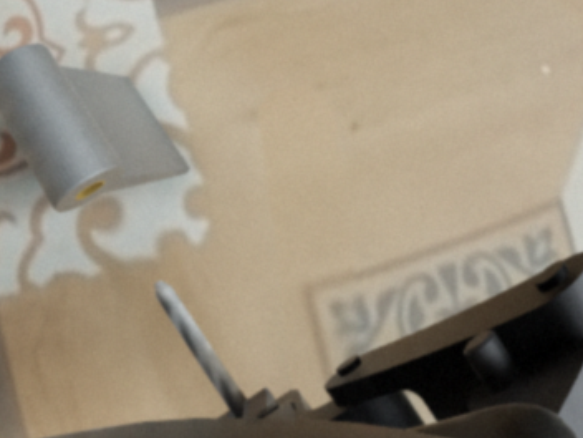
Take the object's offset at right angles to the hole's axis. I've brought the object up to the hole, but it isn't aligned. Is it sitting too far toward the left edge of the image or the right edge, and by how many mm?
The right edge, 2 mm

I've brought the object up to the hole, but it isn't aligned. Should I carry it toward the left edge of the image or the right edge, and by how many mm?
The left edge, 2 mm

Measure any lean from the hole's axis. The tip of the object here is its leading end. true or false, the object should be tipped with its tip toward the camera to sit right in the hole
true
